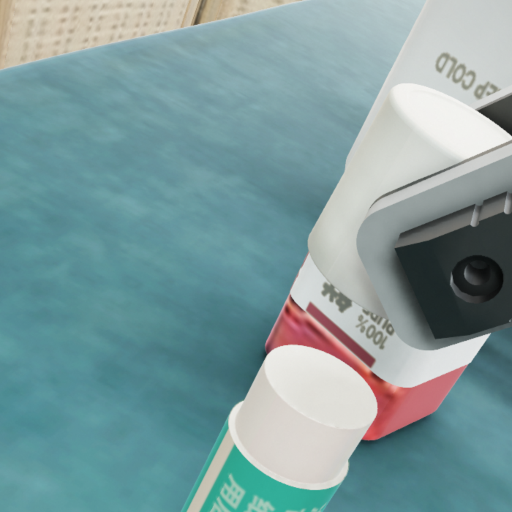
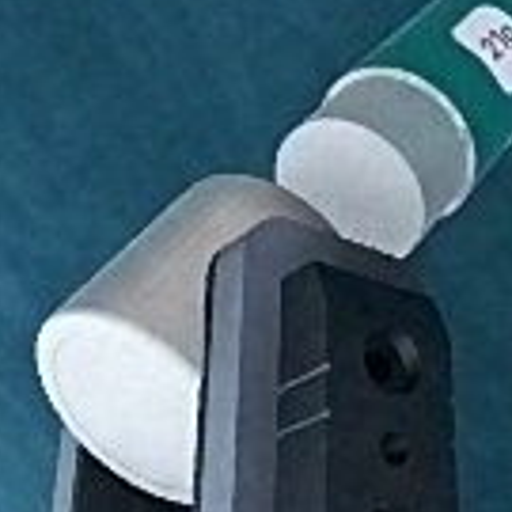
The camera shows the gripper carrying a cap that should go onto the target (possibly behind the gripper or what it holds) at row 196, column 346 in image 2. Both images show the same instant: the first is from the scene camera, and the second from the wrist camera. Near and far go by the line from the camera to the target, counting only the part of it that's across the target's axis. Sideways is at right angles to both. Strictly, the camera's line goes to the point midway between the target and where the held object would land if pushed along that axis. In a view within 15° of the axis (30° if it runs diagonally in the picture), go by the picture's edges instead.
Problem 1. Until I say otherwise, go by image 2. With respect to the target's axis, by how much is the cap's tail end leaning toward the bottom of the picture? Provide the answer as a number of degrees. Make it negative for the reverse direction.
3
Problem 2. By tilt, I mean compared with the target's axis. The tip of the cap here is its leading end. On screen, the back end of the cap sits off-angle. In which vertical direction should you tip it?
Up
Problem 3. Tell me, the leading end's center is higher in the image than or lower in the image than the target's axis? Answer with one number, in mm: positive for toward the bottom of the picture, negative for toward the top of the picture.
-0.6
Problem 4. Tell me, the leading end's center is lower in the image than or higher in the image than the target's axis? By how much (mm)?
Higher, 0.6 mm
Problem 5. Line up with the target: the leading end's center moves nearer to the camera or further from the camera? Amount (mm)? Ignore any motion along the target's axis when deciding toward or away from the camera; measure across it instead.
Further, 2.9 mm
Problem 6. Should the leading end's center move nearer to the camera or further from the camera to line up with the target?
Further
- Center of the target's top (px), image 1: (322, 384)
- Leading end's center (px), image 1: (376, 274)
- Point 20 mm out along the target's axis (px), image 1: (374, 291)
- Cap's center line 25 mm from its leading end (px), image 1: (465, 136)
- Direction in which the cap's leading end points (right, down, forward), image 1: [-0.41, 0.65, 0.63]
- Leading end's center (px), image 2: (266, 268)
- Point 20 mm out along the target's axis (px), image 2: (264, 277)
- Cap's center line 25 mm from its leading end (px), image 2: (138, 409)
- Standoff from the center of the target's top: 21.4 mm
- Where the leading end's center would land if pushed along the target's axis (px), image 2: (355, 181)
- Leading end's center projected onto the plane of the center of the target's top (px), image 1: (320, 374)
